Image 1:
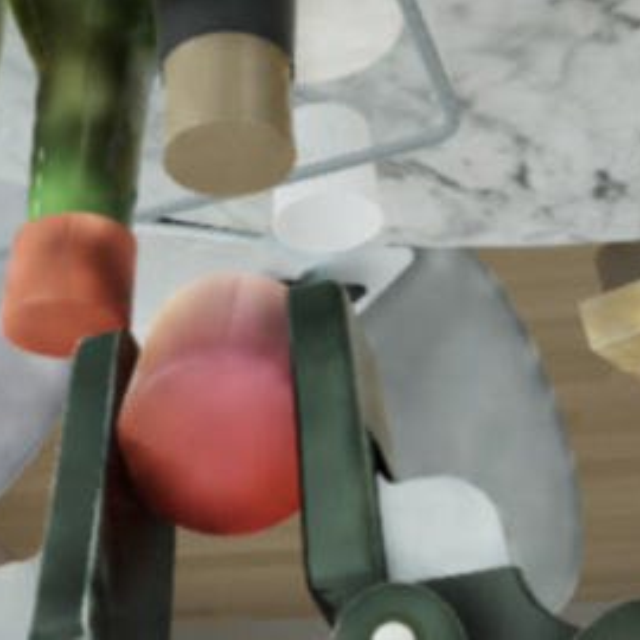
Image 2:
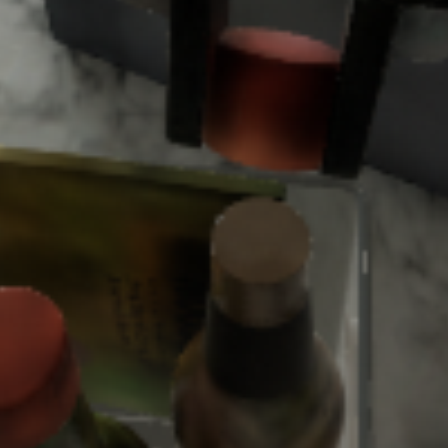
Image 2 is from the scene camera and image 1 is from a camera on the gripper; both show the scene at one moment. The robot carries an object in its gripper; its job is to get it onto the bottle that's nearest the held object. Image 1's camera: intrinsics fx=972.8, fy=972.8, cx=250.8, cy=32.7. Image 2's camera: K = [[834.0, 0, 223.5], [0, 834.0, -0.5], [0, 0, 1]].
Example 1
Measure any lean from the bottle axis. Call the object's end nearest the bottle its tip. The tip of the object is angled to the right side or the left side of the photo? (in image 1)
It is angled to the right side.
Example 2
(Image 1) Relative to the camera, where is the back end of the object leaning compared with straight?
Toward the camera
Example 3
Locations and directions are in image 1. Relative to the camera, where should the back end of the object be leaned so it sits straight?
Away from the camera
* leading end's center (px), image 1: [237, 354]
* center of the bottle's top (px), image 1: [229, 160]
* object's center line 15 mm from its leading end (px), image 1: [227, 427]
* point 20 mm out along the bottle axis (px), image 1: [231, 275]
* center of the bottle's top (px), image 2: [261, 238]
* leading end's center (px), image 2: [265, 144]
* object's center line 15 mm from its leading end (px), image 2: [279, 68]
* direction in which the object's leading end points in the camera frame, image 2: [-0.16, 0.97, 0.19]
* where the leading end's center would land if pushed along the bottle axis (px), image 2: [264, 239]
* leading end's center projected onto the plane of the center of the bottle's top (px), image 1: [233, 159]
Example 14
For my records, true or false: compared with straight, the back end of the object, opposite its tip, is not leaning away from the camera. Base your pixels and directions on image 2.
False
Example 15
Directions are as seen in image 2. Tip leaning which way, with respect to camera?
Toward the camera.
